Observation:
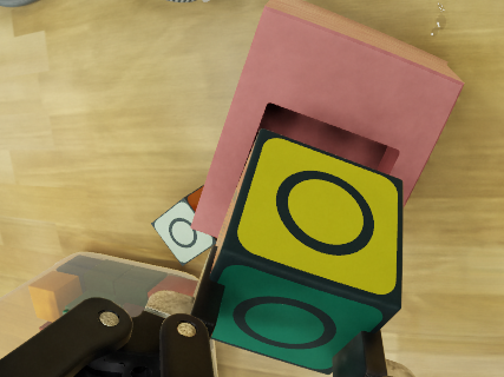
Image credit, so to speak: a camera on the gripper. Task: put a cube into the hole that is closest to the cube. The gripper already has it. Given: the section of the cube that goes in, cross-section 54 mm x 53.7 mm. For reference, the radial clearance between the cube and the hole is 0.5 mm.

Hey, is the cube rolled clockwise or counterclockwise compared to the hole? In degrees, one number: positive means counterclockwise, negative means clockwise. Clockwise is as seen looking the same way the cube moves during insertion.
-1
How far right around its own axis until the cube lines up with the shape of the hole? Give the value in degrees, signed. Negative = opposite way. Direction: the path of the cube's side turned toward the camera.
-1
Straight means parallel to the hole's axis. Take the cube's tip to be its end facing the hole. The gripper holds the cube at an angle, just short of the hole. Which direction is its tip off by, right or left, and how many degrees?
Right, 5 degrees
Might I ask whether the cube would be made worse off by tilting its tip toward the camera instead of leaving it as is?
Yes
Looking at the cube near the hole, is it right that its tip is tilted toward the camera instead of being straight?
Yes
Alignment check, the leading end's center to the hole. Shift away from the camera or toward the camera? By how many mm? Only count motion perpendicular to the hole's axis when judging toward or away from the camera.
0 mm
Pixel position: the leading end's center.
(307, 201)
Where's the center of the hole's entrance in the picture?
(310, 186)
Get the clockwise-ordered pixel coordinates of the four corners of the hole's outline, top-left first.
(267, 101), (401, 150), (346, 260), (224, 218)
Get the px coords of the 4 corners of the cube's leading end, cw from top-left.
(260, 125), (404, 179), (345, 262), (223, 220)
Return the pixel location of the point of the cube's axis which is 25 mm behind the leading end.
(298, 252)
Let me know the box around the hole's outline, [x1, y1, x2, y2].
[224, 101, 401, 260]
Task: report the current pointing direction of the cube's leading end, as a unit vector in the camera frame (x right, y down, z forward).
[0.21, -0.63, 0.75]
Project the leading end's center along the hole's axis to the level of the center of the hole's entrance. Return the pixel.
(308, 186)
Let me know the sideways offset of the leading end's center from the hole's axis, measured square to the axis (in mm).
1 mm
